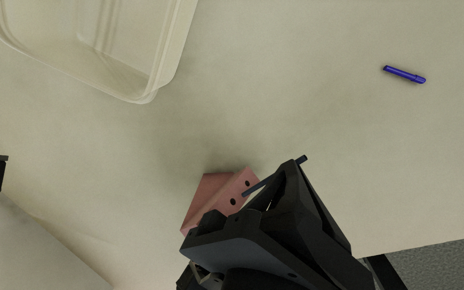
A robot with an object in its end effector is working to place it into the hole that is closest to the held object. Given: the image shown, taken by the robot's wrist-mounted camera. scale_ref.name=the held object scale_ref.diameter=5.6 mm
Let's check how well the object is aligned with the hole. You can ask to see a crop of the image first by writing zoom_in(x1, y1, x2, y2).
zoom_in(200, 150, 300, 250)
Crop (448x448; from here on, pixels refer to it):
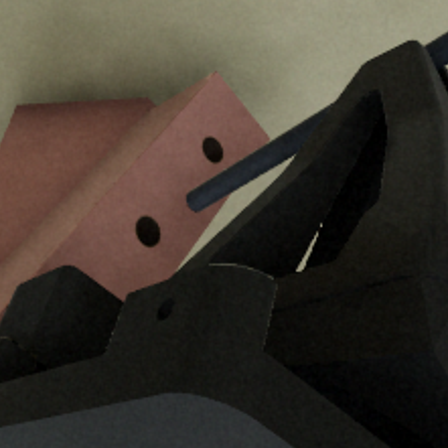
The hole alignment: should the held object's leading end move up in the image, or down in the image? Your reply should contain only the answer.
down
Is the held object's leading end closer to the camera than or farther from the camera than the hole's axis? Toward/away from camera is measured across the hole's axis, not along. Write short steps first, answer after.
Leading end at (193, 202), hole at (148, 231)
Gap along the axis ≈ 25.3 mm
Pushed straight in, it lands at (135, 228)
Its miss has a component of 11.1 px closer to the camera
Scale that way ≈ 2.86 px/mm
Offset = 11.1 / 2.86 = 3.9 mm
Answer: closer
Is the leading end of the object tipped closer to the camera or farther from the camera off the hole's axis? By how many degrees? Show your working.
If it were straight, the object would be seen about 43° from end-on
It's seen about 52° from end-on
Its tail end leans 52 - 43 = 9° farther from the camera, so its leading end points closer to the camera
Answer: 9° closer
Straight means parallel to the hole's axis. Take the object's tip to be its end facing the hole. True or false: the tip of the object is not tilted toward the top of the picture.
True
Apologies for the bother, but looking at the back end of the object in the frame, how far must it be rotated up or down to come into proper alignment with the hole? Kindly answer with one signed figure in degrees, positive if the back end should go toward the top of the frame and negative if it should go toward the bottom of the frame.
-5°
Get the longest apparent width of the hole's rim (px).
31
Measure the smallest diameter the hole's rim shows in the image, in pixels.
23
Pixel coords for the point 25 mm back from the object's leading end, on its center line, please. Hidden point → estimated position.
(265, 158)
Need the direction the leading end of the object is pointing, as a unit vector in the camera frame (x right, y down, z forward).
[-0.64, 0.55, 0.53]
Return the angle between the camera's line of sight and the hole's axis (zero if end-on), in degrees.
40
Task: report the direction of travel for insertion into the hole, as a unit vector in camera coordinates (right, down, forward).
[-0.59, 0.46, 0.66]
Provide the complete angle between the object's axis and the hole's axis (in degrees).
10
